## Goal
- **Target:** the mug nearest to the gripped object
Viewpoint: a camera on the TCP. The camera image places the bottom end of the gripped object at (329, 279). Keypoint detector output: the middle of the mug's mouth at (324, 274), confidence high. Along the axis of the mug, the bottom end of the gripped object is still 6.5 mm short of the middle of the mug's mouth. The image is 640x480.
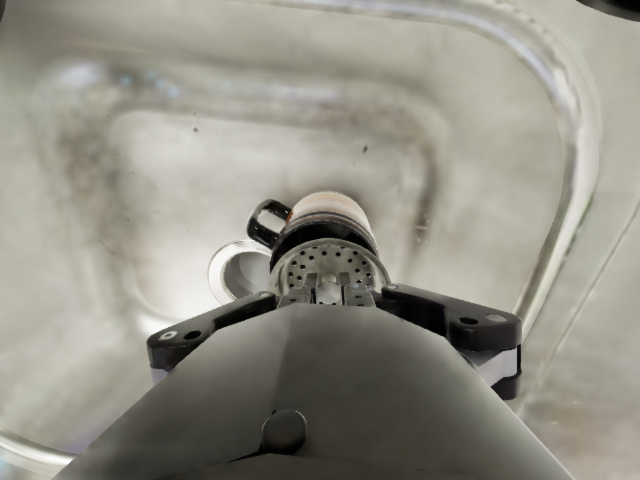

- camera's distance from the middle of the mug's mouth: 19.3 cm
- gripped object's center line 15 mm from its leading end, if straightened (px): (328, 290)
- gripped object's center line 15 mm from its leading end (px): (329, 291)
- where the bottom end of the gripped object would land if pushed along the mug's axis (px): (329, 275)
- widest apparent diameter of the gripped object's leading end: 85 px
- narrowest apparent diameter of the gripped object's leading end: 73 px

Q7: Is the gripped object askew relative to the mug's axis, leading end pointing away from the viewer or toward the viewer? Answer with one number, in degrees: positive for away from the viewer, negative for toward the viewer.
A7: -2.2

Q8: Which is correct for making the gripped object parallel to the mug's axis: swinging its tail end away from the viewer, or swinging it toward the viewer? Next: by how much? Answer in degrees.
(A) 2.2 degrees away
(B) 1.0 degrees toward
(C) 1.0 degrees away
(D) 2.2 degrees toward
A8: D
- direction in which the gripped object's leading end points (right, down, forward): [0.05, -0.40, 0.92]
